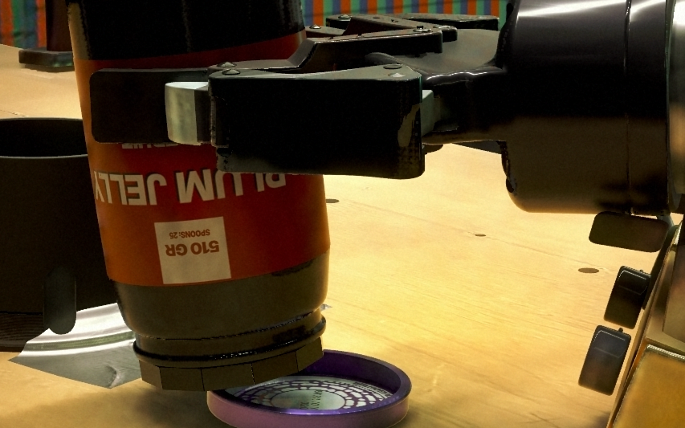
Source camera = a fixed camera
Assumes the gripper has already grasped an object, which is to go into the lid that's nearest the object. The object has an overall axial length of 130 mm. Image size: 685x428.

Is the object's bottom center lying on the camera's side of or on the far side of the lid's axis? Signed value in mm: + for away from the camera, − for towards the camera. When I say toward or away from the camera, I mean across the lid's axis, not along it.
0

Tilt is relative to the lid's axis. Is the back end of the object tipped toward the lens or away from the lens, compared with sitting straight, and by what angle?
Away from the lens, 3°
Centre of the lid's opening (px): [308, 380]
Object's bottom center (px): [234, 363]
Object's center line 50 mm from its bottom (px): [213, 211]
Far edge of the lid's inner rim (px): [307, 351]
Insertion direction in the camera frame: [-0.03, 0.97, 0.26]
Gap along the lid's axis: 6 mm
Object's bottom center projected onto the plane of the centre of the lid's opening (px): [233, 379]
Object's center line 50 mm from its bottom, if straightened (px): [235, 212]
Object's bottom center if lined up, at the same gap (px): [309, 363]
